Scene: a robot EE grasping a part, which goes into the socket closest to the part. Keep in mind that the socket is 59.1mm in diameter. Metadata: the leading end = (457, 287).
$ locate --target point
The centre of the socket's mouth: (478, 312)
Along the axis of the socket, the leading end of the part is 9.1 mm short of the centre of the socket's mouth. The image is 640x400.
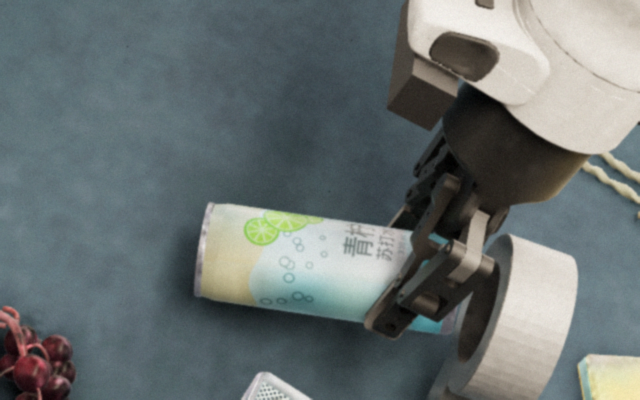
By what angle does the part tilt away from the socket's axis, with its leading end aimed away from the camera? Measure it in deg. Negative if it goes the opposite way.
-8.5
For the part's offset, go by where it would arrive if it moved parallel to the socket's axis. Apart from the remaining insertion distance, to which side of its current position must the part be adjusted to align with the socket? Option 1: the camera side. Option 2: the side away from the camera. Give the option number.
1
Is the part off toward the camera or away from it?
away
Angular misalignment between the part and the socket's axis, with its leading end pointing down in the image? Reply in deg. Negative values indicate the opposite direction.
-10.6
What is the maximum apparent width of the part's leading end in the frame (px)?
96 px
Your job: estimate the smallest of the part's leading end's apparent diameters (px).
7 px
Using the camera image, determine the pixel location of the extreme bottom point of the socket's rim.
(460, 363)
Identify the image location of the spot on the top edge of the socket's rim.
(495, 261)
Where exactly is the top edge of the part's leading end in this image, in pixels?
(464, 239)
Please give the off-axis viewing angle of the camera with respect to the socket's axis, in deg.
76.6 deg
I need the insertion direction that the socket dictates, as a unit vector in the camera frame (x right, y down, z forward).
[0.94, 0.33, 0.12]
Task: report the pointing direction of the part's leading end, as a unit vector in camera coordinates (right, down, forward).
[0.99, 0.15, -0.02]
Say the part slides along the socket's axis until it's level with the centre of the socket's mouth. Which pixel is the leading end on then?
(472, 292)
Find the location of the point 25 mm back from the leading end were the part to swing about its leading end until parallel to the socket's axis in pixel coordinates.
(416, 272)
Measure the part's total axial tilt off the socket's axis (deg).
13.5 deg
